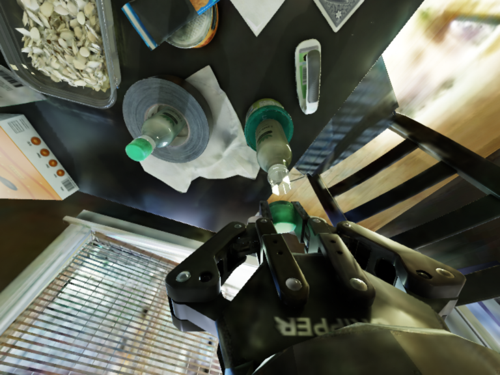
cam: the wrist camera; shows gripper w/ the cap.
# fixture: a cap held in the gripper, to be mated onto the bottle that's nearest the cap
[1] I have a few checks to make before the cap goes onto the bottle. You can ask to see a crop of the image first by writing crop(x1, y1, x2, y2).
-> crop(230, 150, 330, 250)
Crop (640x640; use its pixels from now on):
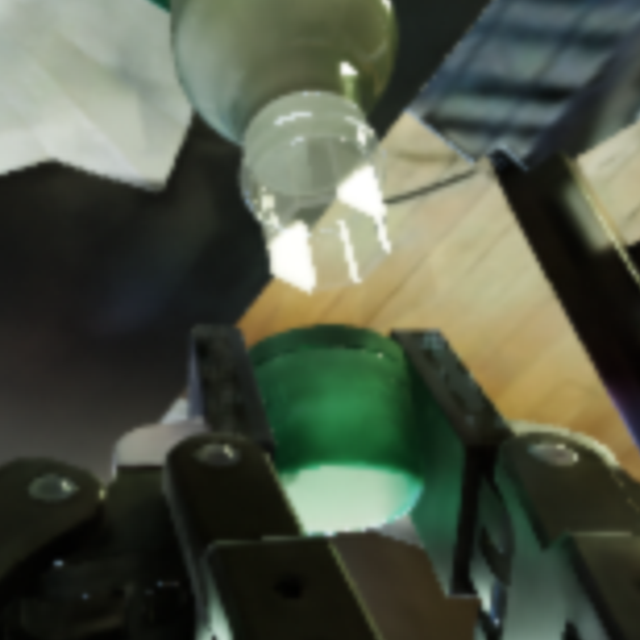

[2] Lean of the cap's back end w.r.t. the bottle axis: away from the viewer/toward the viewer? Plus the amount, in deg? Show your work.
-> Leading end at (318, 369)
20 mm back along its center line: (333, 496)
If it were straight, that would be at (337, 475)
The difference has a component of 23.8 px away from the viewer
At about 4.73 px/mm, that's 23.8 / 4.73 = 5.0 mm
Its back end leans asin(5.0 / 20) = 14° that way, so its leading end points toward the viewer
Answer: away, 14°

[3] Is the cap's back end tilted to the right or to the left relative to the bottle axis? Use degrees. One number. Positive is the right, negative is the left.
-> -3

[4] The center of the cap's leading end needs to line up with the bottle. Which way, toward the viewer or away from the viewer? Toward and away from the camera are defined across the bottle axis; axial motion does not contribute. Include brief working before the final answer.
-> Leading end at (318, 369), bottle at (328, 244)
Gap along the axis ≈ 25.2 mm
Pushed straight on, it lands at (298, 260)
Its miss has a component of 10.1 px away from the viewer
Scale that way ≈ 4.66 px/mm
Offset = 10.1 / 4.66 = 2.2 mm
Answer: toward
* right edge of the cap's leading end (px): (405, 358)
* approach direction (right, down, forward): [0.00, -0.62, 0.78]
